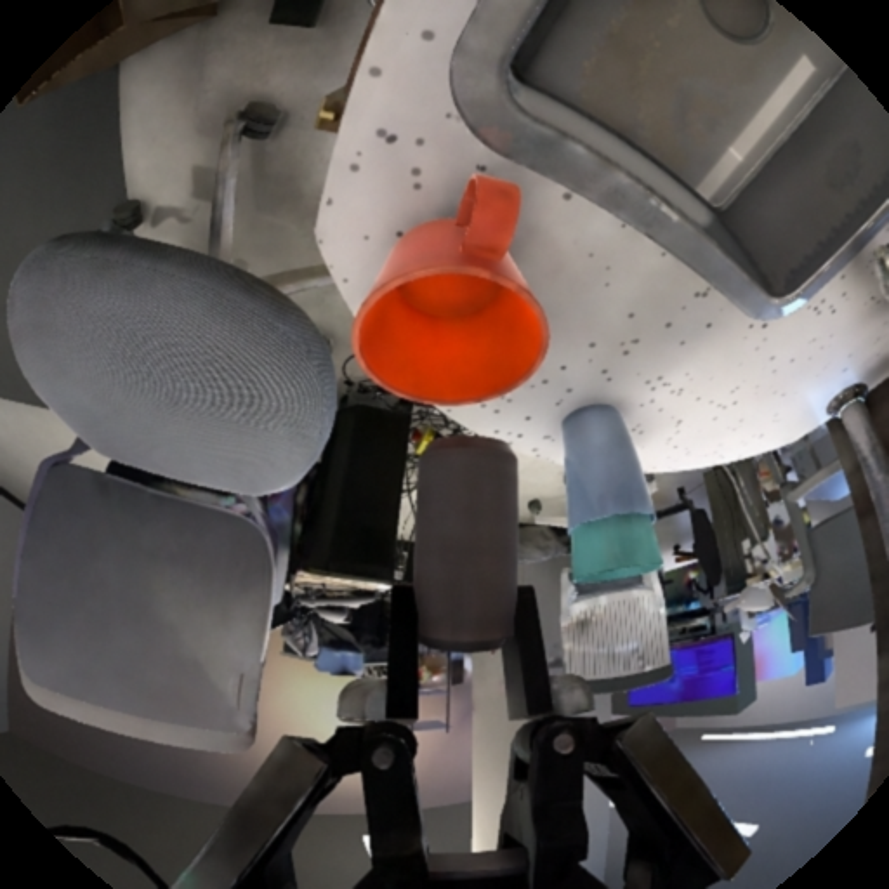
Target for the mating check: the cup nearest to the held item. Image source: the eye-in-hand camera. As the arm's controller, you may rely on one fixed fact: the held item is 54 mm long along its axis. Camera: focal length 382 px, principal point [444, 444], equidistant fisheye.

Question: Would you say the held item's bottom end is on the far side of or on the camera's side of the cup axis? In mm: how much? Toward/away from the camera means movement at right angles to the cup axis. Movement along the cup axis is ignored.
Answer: far side, 12.7 mm
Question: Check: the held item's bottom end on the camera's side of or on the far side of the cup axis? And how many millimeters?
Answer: far side, 12.7 mm
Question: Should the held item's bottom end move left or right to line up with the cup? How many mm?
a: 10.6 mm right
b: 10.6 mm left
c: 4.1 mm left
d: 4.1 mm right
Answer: c
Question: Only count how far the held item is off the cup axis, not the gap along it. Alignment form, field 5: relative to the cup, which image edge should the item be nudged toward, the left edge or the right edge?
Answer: Left edge
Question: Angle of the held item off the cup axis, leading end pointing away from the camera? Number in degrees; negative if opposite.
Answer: -14
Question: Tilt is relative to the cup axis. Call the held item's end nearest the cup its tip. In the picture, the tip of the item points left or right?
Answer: right
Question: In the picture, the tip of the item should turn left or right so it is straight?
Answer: left
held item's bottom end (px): [468, 447]
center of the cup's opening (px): [450, 349]
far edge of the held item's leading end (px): [468, 458]
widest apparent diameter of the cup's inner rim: 183 px
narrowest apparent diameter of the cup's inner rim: 127 px
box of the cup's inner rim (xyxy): [359, 274, 542, 403]
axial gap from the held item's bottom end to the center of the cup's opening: 25.8 mm
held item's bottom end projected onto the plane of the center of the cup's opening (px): [465, 376]
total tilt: 14°
